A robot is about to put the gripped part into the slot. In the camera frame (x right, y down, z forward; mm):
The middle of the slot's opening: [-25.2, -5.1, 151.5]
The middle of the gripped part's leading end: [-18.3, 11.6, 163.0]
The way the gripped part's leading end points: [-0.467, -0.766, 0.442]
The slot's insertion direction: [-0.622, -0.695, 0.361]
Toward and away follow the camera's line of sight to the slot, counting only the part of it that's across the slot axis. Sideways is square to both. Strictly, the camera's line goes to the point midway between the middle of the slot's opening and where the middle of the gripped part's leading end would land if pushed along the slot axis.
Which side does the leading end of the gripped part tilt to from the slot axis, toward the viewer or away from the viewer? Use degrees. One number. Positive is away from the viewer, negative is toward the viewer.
4
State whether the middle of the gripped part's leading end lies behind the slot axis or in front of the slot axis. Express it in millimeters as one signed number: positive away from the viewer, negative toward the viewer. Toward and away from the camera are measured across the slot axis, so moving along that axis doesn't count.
17.5
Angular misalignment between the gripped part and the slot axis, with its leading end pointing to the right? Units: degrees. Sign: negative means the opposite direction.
10
